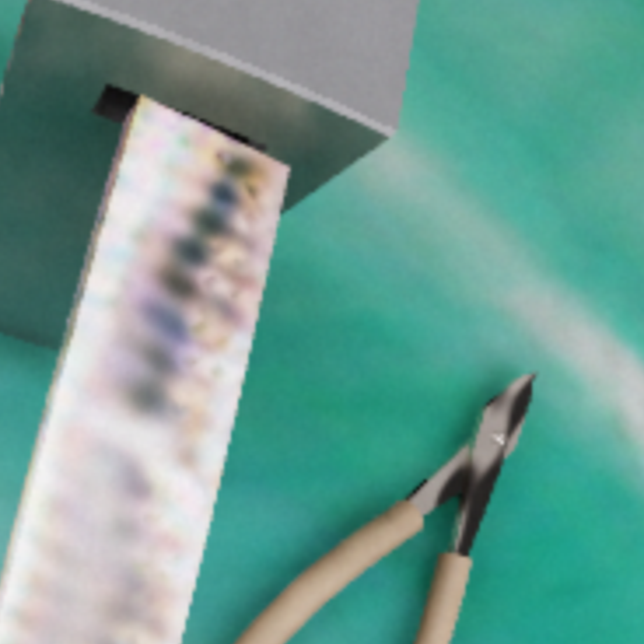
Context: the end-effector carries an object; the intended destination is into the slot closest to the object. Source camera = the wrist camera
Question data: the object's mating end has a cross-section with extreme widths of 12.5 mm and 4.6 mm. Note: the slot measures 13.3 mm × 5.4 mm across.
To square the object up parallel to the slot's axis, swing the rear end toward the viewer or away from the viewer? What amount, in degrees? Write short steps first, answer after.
If it were straight, the object would be seen about 62° from end-on
It's seen about 66° from end-on
Its rear end leans 66 - 62 = 4° away from the viewer, so its leading end points toward the viewer
So: 4° toward

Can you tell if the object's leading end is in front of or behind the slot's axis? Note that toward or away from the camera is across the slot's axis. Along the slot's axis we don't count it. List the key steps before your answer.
Leading end at (208, 132), slot at (178, 128)
Gap along the axis ≈ 1.4 mm
Pushed straight in, it lands at (213, 116)
Its miss has a component of 20.5 px toward the viewer
Scale that way ≈ 6.16 px/mm
Offset = 20.5 / 6.16 = 3.3 mm
So: in front

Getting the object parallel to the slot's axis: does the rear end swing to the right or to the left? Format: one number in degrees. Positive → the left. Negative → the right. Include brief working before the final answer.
Leading end at (208, 132)
30 mm back along its center line: (105, 529)
If it were straight, that would be at (99, 527)
The difference has a component of 7.2 px to the right
At about 14.72 px/mm, that's 7.2 / 14.72 = 0.5 mm
Its rear end leans asin(0.5 / 30) = 1° that way, so its leading end points to the left
So: 1

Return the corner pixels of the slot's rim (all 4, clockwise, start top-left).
(107, 83), (269, 146), (242, 170), (90, 112)

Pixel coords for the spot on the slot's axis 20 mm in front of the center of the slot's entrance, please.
(109, 366)

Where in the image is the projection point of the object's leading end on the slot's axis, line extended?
(174, 143)
